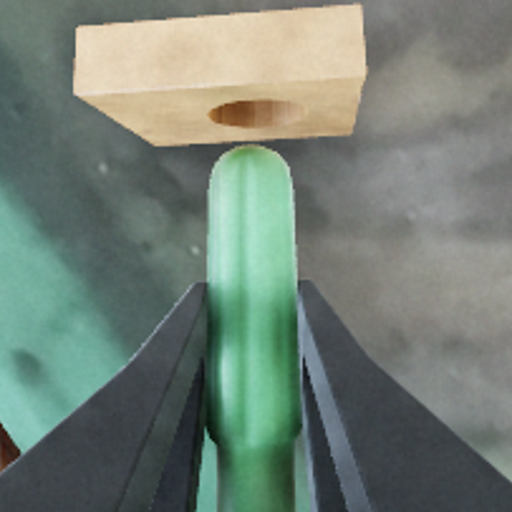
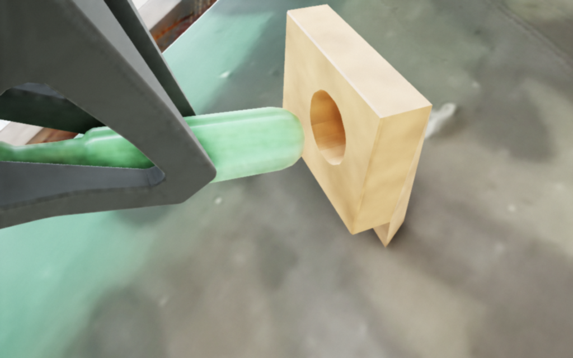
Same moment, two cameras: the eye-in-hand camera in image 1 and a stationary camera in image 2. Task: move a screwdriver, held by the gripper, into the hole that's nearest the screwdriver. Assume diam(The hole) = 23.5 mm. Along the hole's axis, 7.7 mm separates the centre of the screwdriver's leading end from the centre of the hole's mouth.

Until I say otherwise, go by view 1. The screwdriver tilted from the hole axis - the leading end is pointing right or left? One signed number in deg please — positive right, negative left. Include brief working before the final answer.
Leading end at (250, 149)
50 mm back along its center line: (254, 378)
If it were straight, that would be at (257, 373)
The difference has a component of 2.7 px left
At about 4.73 px/mm, that's 2.7 / 4.73 = 0.6 mm
Its rear end leans asin(0.6 / 50) = 1° that way, so its leading end points right
Final answer: 1

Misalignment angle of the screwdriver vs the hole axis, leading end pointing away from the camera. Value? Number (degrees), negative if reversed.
7

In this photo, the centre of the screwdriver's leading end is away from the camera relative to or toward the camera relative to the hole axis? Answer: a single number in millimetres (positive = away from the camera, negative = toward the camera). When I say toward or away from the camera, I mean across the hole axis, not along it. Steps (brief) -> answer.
View 1: leading end at (250, 149), hole at (258, 115)
View 2: leading end at (300, 135), hole at (326, 128)
Let g be the gap along the axis, d the offset away from view 1's camera, and s the offset to the right in view 1
s ≈ -2.0 mm
In view 1 it looks 8.2 mm out along the axis: 0.96 g + 0.28 d = 8.2
In view 2 it looks 0.1 mm across the axis (down is positive): 0.62 d + 0.79 s = 0.1
Solving: g = 7.8 mm, d = 2.7 mm
Final answer: 2.7

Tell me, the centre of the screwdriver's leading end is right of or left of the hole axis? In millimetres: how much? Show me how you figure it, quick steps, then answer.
Leading end at (250, 149), hole at (258, 115)
Gap along the axis ≈ 7.7 mm
Pushed straight in, it lands at (249, 118)
Its miss has a component of 8.5 px left
Scale that way ≈ 4.16 px/mm
Offset = 8.5 / 4.16 = 2.0 mm
Final answer: 2.0 mm left
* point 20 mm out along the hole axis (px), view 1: (260, 198)
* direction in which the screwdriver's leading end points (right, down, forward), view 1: [-0.03, -0.94, 0.34]
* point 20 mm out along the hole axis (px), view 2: (266, 143)
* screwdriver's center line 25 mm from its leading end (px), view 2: (223, 146)
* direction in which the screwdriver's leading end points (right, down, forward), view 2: [0.90, -0.18, 0.39]
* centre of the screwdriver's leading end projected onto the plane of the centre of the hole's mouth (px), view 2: (322, 129)

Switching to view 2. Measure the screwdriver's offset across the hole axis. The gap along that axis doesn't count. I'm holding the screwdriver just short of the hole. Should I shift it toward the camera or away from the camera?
I should shift it toward the camera.

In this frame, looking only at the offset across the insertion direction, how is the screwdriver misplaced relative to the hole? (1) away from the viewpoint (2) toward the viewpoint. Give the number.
1

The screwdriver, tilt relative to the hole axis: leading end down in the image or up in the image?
down

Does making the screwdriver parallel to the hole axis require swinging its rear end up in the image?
no
